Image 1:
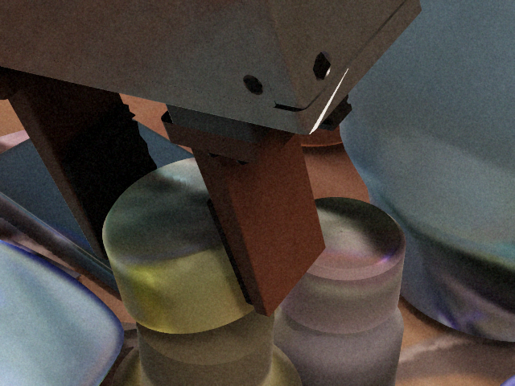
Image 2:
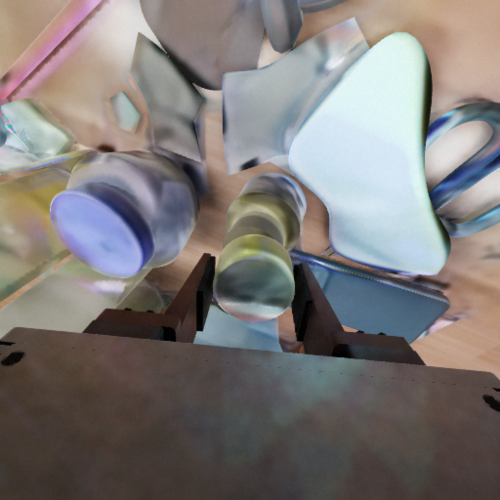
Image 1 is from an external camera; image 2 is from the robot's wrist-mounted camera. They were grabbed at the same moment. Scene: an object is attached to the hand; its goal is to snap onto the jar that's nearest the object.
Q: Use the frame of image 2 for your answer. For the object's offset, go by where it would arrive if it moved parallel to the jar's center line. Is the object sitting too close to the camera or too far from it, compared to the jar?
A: Too far

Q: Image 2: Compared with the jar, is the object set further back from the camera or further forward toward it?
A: Further back

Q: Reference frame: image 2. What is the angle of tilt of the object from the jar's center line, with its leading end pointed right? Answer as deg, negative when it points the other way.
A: -10

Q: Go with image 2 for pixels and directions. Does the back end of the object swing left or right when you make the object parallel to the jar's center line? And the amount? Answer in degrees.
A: 10 degrees left

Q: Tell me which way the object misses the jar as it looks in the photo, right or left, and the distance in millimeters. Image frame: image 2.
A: Right, 6.7 millimeters

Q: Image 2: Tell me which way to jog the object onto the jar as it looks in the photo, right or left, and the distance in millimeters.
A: Left, 6.7 millimeters

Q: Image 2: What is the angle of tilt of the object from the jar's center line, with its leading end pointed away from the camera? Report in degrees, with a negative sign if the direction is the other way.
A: 10

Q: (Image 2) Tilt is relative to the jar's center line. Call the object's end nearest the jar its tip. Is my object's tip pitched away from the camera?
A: Yes.
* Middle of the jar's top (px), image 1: (205, 313)
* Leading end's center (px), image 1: (204, 270)
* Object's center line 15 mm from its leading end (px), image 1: (191, 228)
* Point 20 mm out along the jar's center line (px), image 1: (204, 257)
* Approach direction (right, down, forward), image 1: [-0.02, 0.79, 0.61]
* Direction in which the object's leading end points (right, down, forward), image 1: [0.22, 0.79, 0.58]
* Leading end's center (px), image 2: (254, 269)
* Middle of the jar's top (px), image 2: (250, 252)
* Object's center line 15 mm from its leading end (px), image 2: (254, 284)
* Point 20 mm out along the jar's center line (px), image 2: (241, 271)
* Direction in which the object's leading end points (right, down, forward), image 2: [0.05, -0.49, 0.87]
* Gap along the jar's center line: 7.8 mm
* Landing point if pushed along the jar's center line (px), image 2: (257, 261)
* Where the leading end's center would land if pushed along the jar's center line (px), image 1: (205, 291)
